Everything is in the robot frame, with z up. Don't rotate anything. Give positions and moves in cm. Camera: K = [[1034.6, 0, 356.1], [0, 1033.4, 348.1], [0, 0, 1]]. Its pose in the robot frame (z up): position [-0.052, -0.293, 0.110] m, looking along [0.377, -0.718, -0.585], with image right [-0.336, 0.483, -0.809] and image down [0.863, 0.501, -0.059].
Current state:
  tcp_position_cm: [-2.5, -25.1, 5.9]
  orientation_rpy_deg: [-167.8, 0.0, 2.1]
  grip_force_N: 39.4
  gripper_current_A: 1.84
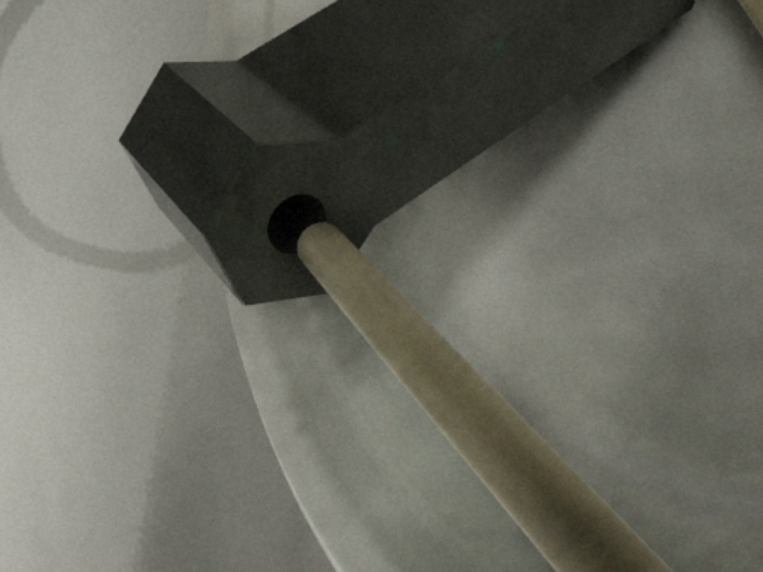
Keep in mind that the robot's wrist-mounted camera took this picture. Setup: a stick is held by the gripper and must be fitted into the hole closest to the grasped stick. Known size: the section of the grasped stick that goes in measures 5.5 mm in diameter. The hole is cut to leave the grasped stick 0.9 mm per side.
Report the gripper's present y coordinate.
-25.1 cm
